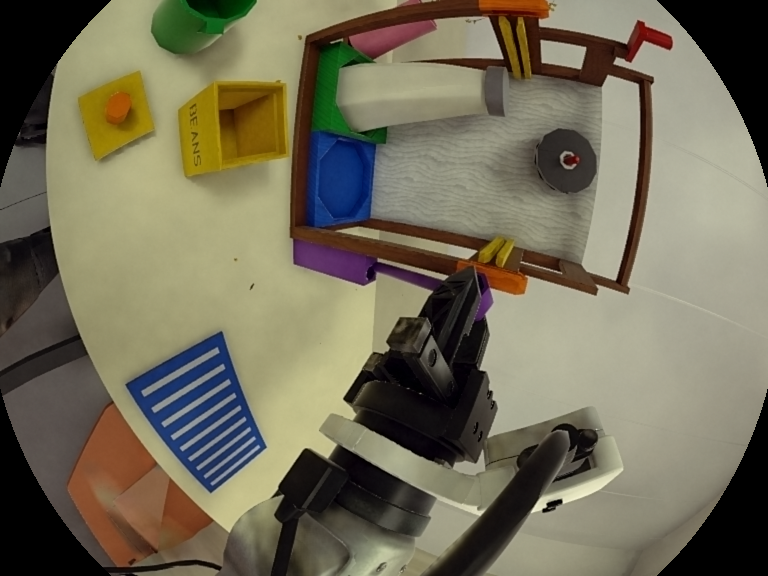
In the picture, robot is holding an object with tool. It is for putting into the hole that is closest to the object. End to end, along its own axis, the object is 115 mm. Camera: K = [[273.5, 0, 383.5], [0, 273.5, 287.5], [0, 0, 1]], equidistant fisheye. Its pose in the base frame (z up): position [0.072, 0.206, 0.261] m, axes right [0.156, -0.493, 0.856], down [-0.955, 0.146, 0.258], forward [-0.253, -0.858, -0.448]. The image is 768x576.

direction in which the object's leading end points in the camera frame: [-0.56, -0.23, 0.80]
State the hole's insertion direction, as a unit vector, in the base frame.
[0.00, 0.00, -1.00]
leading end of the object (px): [375, 266]
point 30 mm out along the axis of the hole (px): [401, 281]
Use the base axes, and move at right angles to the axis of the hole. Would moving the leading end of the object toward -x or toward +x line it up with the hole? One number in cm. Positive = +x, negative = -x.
-0.7
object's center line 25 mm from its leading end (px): [392, 271]
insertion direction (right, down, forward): [-0.86, -0.26, 0.45]
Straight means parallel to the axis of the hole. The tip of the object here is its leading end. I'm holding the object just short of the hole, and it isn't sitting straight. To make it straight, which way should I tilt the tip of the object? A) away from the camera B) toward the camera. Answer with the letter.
B
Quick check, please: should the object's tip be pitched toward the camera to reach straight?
Yes
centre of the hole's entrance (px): [371, 272]
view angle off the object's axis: 33.7 degrees
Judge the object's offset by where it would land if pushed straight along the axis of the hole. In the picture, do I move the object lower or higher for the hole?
Move it lower in the picture.
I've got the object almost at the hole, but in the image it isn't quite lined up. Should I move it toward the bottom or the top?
bottom
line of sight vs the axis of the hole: 59.9 degrees
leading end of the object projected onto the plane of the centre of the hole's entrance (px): [372, 265]
